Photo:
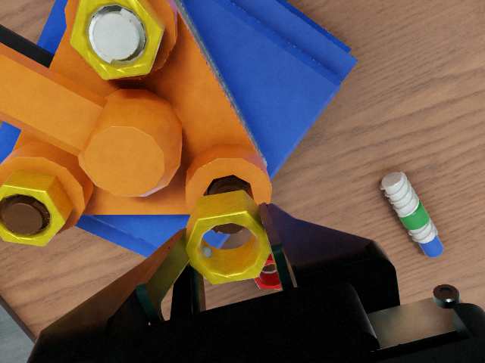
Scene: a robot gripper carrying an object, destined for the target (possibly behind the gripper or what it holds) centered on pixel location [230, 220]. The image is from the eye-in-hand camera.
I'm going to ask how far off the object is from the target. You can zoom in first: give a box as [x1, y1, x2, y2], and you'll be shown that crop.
[160, 110, 360, 310]
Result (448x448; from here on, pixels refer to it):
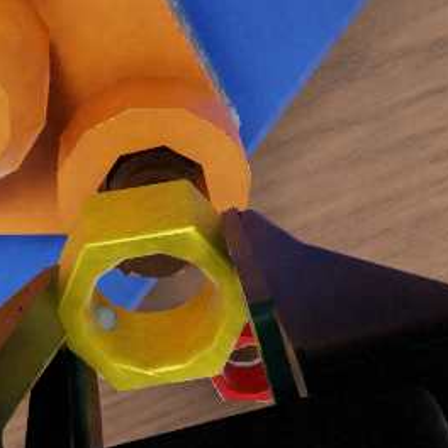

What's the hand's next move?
Shift the object 13 mm further from the camera. Then guide it straight on.
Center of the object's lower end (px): (150, 259)
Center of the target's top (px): (157, 246)
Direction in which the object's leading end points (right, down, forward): [-0.07, -0.45, 0.89]
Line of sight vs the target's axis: 33°
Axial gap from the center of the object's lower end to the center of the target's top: 24 mm
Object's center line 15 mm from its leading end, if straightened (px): (155, 311)
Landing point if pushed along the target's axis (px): (144, 190)
